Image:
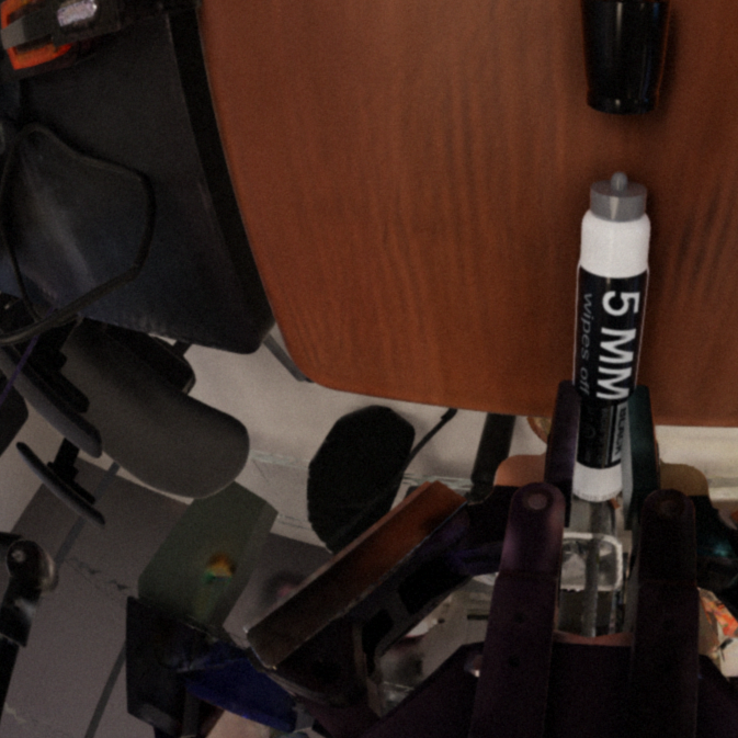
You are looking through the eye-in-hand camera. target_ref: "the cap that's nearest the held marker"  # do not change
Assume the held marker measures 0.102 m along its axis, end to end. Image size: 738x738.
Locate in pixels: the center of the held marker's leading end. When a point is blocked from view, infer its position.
[619, 171]

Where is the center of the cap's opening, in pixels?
[622, 103]

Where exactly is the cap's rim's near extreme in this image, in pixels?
[621, 114]

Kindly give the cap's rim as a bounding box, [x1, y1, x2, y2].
[589, 93, 654, 114]

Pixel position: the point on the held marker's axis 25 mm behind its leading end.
[613, 269]

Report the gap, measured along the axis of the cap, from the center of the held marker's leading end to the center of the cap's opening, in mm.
17.3

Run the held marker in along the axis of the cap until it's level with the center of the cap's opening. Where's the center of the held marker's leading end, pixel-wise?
[622, 100]

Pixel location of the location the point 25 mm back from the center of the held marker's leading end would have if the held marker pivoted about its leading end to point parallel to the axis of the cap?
[615, 261]

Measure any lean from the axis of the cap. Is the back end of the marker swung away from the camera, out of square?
No

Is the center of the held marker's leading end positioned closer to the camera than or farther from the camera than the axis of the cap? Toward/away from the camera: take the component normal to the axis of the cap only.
farther

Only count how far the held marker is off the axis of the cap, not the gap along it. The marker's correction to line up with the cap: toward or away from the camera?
Toward

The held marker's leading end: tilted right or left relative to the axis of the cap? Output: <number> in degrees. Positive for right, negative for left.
+1

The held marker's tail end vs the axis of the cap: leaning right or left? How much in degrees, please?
1 deg left
